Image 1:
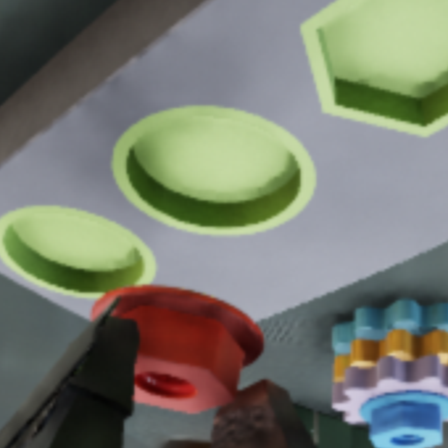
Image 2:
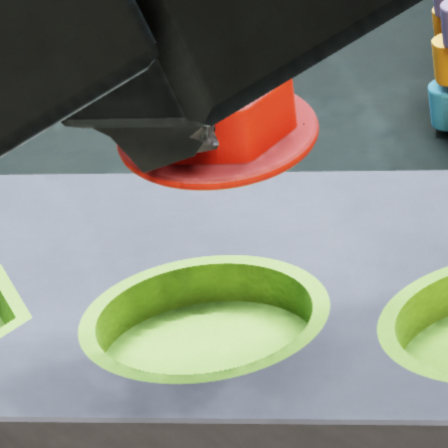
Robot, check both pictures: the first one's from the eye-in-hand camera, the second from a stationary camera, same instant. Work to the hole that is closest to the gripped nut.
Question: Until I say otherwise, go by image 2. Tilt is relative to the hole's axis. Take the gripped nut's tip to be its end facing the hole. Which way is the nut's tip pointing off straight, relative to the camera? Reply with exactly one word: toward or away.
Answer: away

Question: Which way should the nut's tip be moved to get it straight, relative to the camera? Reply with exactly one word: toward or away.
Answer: toward

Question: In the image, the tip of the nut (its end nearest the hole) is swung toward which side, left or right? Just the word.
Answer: left

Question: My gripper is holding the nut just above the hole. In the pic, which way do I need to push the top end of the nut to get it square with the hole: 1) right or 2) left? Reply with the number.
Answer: 2

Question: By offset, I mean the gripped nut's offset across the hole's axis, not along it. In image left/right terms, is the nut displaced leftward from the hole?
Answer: No

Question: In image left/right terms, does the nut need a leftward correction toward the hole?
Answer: Yes
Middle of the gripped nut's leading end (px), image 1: (177, 327)
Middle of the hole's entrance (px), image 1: (212, 177)
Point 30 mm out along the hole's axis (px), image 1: (196, 297)
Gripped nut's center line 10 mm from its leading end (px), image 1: (167, 372)
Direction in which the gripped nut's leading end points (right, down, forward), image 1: [0.20, -0.68, 0.70]
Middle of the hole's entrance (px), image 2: (203, 317)
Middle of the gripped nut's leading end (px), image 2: (218, 141)
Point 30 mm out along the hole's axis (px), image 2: (181, 167)
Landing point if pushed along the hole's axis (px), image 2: (242, 312)
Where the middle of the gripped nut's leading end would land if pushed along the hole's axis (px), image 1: (197, 192)
